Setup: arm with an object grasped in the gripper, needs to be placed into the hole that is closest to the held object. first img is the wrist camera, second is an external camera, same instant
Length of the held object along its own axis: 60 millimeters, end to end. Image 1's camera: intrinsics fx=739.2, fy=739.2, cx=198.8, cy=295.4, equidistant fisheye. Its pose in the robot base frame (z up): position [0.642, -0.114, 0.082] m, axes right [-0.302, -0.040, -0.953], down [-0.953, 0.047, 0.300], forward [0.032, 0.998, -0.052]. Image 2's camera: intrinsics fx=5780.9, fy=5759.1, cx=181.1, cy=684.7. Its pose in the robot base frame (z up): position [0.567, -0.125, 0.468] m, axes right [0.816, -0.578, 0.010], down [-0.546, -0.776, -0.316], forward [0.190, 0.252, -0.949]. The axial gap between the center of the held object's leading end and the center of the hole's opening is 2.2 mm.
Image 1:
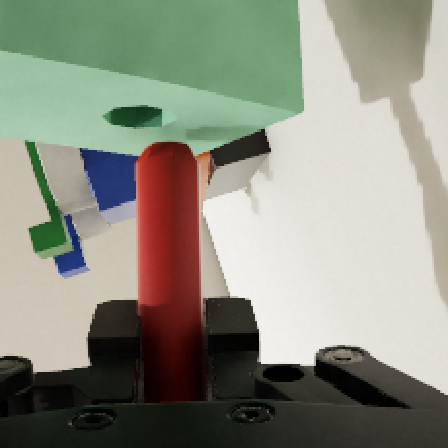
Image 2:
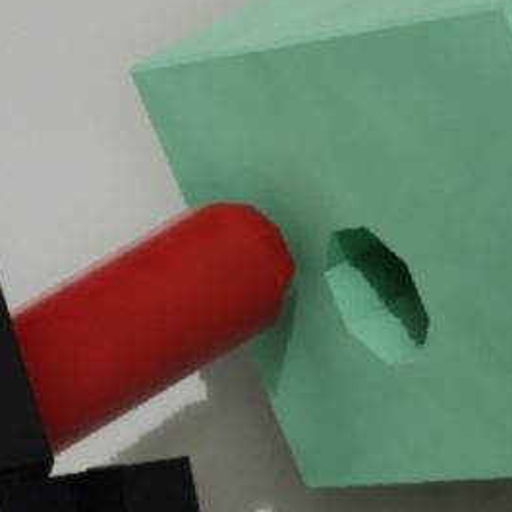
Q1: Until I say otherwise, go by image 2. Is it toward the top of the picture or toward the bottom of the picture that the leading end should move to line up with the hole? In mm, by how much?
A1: down, 7.2 mm
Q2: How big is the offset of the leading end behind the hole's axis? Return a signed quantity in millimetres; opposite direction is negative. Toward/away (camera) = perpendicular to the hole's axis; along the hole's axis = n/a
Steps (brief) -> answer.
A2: Image 2: leading end at x=263, y=247, hole at x=376, y=296
Image 1: leading end at x=167, y=146, hole at x=139, y=117
Let g be the gap along the axis, d the offset away from image 2's camera, and s the offset downward in image 2
s ≈ -7.2 mm
In image 2 it looks 5.5 mm out along the axis: 0.85 g + 0.52 d + 0.01 s = 5.5
In image 1 it looks 4.7 mm across the axis (right is positive): 0.96 d + 0.28 s = 4.7
Solving: g = 2.3 mm, d = 7.0 mm
Answer: 7.0
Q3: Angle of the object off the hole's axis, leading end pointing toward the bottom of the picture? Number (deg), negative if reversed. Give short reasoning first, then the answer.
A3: Leading end at x=263, y=247
20 mm back along its center line: x=57, y=369
If it were straight, that would be at x=55, y=363
The difference has a component of 6.0 px toward the bottom of the picture
At about 13.82 px/mm, that's 6.0 / 13.82 = 0.4 mm
Its back end leans asin(0.4 / 20) = 1° that way, so its leading end points toward the top of the picture
Answer: -1
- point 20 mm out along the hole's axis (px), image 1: x=138, y=245
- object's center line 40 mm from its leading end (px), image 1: x=173, y=391
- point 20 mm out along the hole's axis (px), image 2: x=168, y=414
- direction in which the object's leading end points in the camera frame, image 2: [0.75, -0.47, 0.46]
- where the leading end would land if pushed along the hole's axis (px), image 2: x=285, y=235
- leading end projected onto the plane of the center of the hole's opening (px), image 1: x=167, y=134
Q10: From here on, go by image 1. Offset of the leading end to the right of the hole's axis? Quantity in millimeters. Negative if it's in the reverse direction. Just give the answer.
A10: 4.5
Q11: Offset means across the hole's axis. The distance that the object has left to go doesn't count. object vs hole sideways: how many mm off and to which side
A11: 4.5 mm, right
